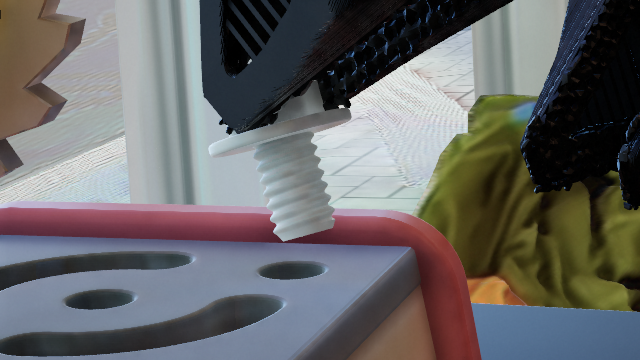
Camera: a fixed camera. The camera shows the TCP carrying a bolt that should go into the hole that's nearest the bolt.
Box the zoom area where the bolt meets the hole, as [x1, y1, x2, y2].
[170, 60, 430, 320]
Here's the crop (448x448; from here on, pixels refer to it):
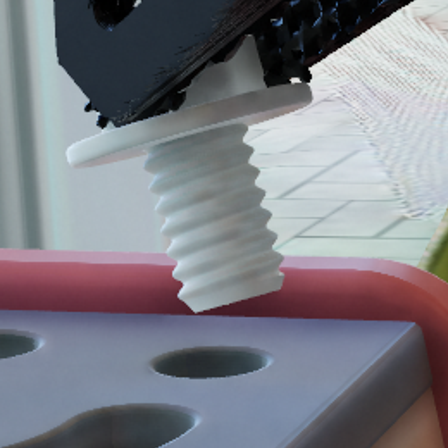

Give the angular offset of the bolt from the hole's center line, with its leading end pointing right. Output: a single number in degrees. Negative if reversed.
12

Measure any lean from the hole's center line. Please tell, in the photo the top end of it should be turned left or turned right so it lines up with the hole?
right

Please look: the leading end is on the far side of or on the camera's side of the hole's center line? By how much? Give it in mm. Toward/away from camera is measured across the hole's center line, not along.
Camera's side, 4 mm

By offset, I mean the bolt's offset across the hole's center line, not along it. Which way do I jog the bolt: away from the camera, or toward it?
away

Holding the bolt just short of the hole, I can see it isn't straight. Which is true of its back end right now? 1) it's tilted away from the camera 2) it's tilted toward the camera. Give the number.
1

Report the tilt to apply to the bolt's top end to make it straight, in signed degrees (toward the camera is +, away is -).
+14°

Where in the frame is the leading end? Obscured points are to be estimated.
(238, 300)

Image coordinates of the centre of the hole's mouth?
(211, 362)

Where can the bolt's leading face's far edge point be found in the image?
(240, 300)

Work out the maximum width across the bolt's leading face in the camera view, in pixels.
101 px

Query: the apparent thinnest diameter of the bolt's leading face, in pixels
0 px

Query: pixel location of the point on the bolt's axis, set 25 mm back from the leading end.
(189, 121)

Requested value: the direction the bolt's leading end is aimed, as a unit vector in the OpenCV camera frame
[0.26, 0.96, -0.03]

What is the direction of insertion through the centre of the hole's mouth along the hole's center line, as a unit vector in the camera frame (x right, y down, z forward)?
[0.06, 0.98, 0.21]

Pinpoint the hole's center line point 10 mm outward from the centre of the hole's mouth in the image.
(206, 291)

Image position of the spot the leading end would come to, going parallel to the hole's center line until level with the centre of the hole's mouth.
(242, 369)

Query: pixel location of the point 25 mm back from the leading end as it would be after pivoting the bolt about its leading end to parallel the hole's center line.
(226, 118)
